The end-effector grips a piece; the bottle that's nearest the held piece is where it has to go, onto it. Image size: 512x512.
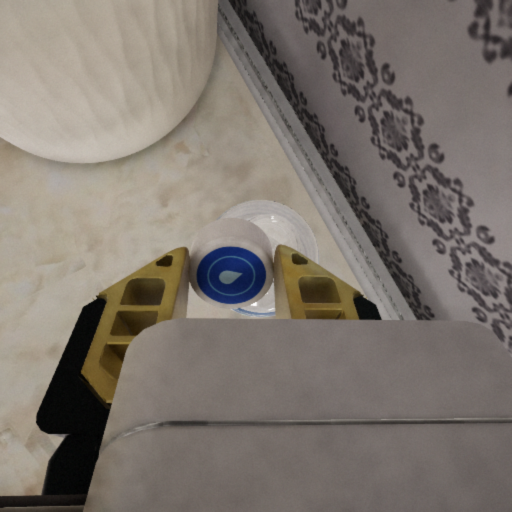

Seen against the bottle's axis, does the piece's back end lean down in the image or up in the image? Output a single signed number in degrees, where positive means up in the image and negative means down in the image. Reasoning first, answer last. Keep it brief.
Lower end at [231, 254]
10 mm back along its center line: [231, 268]
If it were straight, that would be at [231, 250]
The difference has a component of 16.8 px down in the image
At about 2.78 px/mm, that's 16.8 / 2.78 = 6.0 mm
Its back end leans asin(6.0 / 10) = 37° that way, so its lower end points up in the image
Final answer: -37
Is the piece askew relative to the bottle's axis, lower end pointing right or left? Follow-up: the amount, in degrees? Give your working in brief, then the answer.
Lower end at [231, 254]
10 mm back along its center line: [231, 268]
If it were straight, that would be at [231, 250]
The difference has a component of 0.0 px left
At about 2.8 px/mm, that's 0.0 / 2.8 = 0.0 mm
Its back end leans asin(0.0 / 10) = 0° that way
Final answer: 0°
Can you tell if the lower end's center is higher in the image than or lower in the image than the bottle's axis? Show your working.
Lower end at [231, 254], bottle at [269, 245]
Gap along the axis ≈ 11.7 mm
Pushed straight on, it lands at [231, 257]
Its miss has a component of 12.4 px down in the image
Scale that way ≈ 2.42 px/mm
Offset = 12.4 / 2.42 = 5.1 mm
Final answer: lower
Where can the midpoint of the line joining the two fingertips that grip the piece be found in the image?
[231, 250]
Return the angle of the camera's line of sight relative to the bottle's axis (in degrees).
9
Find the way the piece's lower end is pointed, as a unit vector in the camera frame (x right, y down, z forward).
[-0.05, -0.52, 0.86]
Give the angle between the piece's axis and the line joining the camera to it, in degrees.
31
